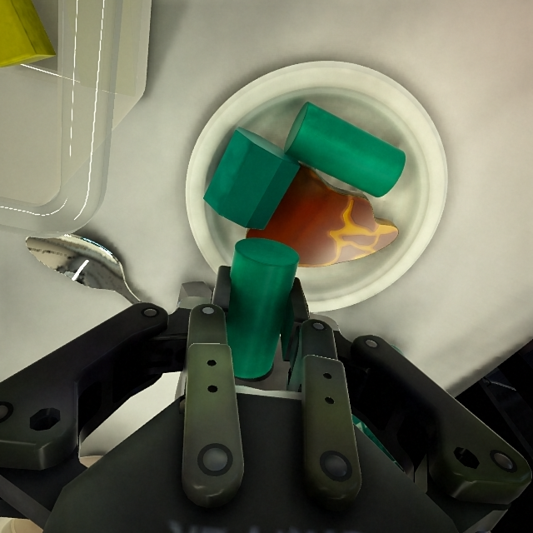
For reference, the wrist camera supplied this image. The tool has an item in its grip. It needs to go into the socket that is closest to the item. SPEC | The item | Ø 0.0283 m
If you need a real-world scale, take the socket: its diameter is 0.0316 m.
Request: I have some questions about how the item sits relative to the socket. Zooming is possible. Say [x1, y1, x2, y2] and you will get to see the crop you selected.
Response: [100, 190, 380, 470]
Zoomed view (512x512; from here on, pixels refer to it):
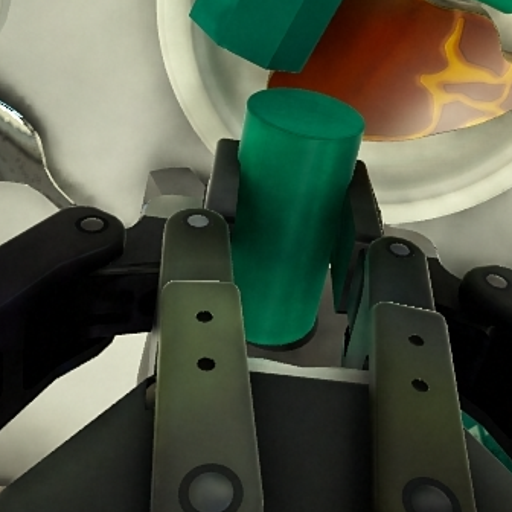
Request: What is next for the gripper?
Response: Swing the item's tail end 6° to the right and 3° nearer to the camera, pivoting on its leading end. Shift the item 1 mm to the right and 17 mm further from the camera. Then guide it straight in.
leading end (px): (264, 308)
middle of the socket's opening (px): (268, 310)
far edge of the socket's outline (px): (280, 278)
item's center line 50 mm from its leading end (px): (299, 146)
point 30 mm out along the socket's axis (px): (295, 235)
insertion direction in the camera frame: [-0.28, 0.84, 0.47]
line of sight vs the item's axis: 50°
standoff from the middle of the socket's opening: 16 mm
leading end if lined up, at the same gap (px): (282, 272)
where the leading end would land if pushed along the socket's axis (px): (250, 348)
